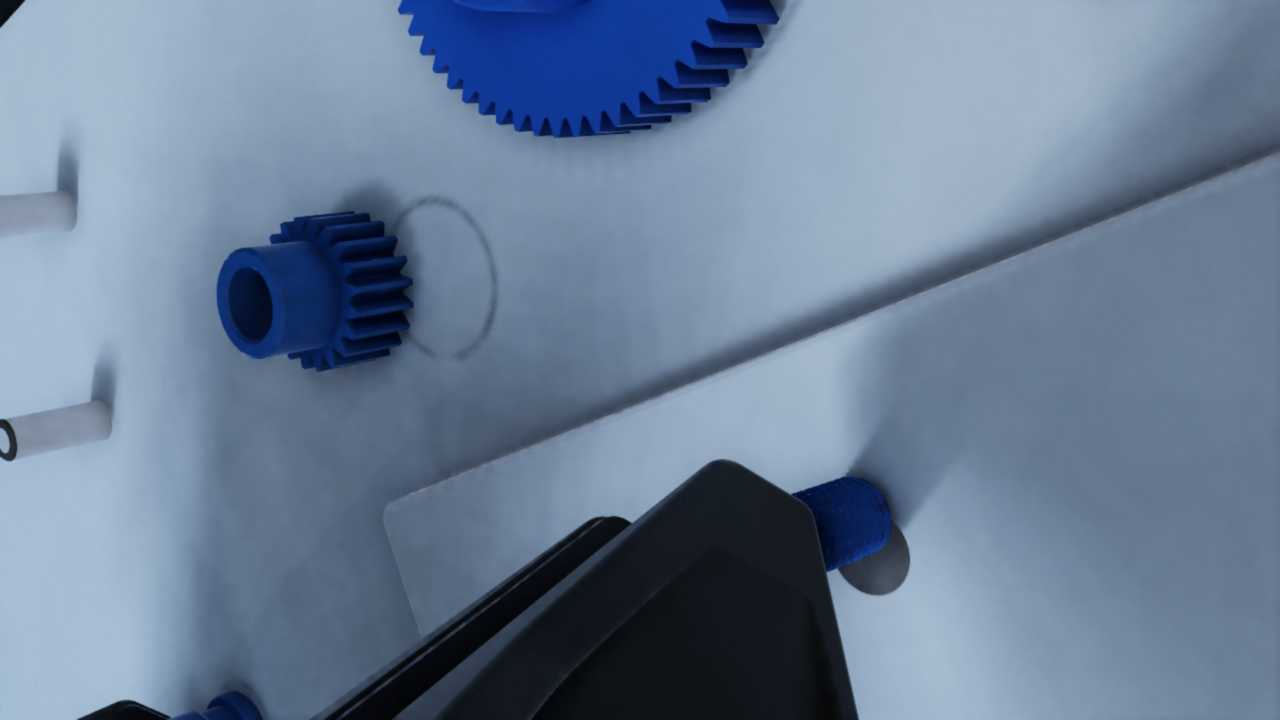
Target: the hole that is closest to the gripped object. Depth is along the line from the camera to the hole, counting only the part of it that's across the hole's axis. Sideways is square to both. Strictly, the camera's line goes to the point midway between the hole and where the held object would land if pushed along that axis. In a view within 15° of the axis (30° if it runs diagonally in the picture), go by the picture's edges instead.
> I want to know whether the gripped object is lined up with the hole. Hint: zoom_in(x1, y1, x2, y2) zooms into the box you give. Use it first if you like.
zoom_in(740, 340, 1020, 620)
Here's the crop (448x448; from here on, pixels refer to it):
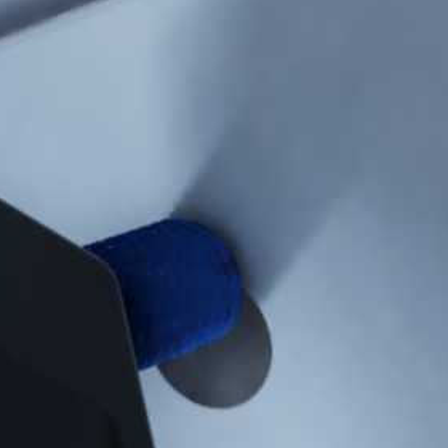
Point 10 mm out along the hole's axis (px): (124, 383)
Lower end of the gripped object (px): (187, 280)
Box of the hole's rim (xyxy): [147, 271, 269, 407]
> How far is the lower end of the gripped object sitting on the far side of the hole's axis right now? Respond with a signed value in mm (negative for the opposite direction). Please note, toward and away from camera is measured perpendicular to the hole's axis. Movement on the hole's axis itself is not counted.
-2.1
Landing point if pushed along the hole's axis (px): (202, 273)
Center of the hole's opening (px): (207, 340)
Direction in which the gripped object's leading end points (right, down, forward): [0.65, -0.11, 0.75]
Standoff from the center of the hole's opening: 1.9 mm
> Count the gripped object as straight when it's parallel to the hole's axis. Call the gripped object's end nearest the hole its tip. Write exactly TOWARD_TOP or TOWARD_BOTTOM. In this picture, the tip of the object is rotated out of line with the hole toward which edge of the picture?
TOWARD_BOTTOM
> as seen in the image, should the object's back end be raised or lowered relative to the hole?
it should be lowered.
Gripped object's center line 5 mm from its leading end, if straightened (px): (146, 300)
